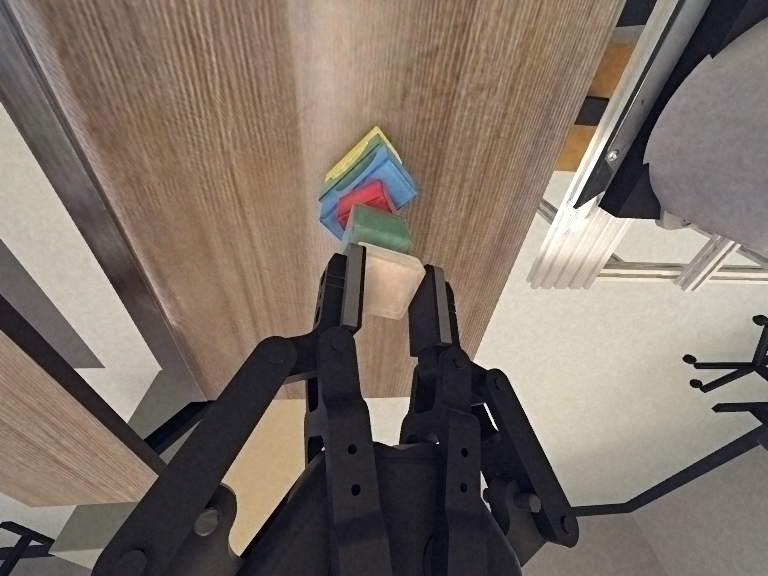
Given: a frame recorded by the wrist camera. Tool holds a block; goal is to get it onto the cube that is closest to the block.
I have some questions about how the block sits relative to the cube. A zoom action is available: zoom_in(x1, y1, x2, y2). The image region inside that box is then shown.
zoom_in(340, 170, 480, 310)
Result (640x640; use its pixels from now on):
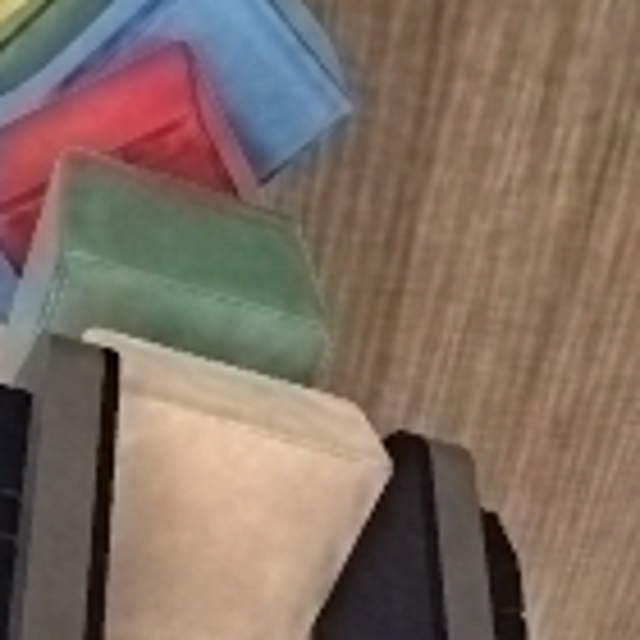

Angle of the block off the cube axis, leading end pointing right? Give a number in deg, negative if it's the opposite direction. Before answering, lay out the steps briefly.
Leading end at [174, 478]
10 mm back along its center line: [191, 528]
If it were straight, that would be at [180, 535]
The difference has a component of 11.7 px right
At about 9.86 px/mm, that's 11.7 / 9.86 = 1.2 mm
Its tail end leans asin(1.2 / 10) = 7° that way, so its leading end points left
Answer: -7

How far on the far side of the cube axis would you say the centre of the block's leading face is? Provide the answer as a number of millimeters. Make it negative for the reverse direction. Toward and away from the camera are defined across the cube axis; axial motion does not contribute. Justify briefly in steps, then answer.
Leading end at [174, 478], cube at [159, 409]
Gap along the axis ≈ 5.1 mm
Pushed straight on, it lands at [171, 451]
Its miss has a component of 42.4 px farther from the camera
Scale that way ≈ 7.63 px/mm
Offset = 42.4 / 7.63 = 5.6 mm
Answer: 5.6

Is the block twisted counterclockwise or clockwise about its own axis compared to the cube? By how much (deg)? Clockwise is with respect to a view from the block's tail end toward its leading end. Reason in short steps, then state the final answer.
Across its leading end, its midline runs from [37, 443] to [302, 510]
Matched to the cube, that would run from [34, 449] to [305, 504]
So it's rolled about 3° clockwise
Answer: 3° clockwise
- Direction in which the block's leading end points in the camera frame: [-0.19, -0.54, 0.82]
